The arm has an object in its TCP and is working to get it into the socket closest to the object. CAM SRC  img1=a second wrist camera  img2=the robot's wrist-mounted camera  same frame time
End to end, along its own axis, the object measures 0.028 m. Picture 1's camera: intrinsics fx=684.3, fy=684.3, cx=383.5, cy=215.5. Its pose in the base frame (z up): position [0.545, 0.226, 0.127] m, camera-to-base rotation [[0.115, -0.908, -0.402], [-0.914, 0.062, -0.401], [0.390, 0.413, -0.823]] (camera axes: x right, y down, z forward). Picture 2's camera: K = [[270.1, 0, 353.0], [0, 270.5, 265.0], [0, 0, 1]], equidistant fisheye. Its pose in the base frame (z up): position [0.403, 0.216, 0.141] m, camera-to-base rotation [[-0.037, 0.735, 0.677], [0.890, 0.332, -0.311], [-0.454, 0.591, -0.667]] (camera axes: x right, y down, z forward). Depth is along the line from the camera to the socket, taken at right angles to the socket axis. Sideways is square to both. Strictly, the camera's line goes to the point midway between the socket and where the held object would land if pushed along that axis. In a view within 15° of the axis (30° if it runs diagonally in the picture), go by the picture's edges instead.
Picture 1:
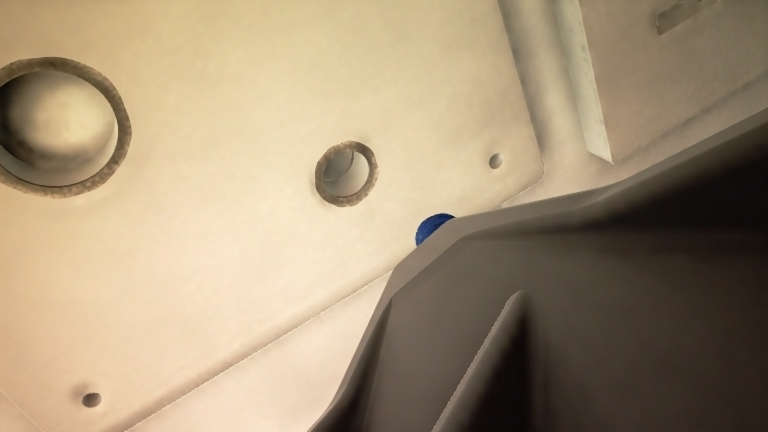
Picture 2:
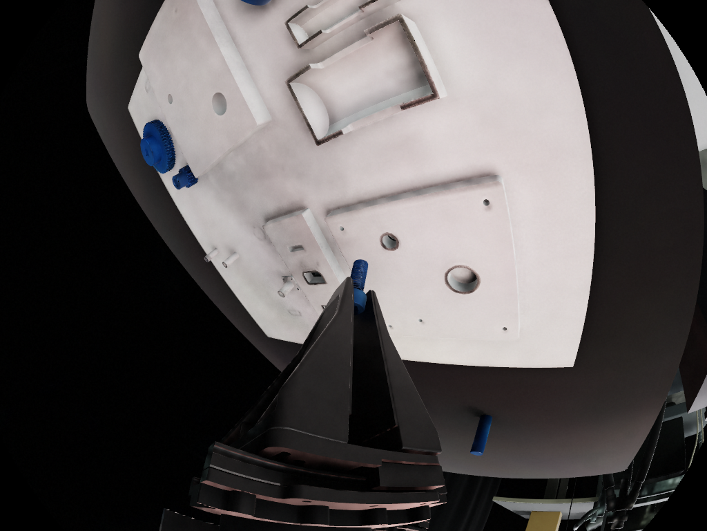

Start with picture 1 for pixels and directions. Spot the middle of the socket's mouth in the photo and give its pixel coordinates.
(346, 174)
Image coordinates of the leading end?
(439, 236)
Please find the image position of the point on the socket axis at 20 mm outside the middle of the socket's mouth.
(389, 219)
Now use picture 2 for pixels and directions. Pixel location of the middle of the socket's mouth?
(389, 242)
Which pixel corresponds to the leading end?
(361, 264)
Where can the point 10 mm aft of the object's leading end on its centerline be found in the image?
(357, 278)
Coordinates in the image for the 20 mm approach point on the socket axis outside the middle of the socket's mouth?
(376, 261)
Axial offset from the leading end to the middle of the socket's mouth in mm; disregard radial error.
26.4 mm
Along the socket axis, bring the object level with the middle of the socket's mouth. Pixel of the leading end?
(380, 238)
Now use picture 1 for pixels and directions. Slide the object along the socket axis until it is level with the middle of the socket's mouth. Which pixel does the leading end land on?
(376, 175)
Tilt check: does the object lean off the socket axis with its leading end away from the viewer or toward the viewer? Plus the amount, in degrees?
17 deg away
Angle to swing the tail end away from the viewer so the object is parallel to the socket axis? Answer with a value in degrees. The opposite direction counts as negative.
17
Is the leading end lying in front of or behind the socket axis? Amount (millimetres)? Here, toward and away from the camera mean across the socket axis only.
4.6 mm behind
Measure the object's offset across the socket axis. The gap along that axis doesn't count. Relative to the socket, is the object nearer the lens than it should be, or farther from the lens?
Farther
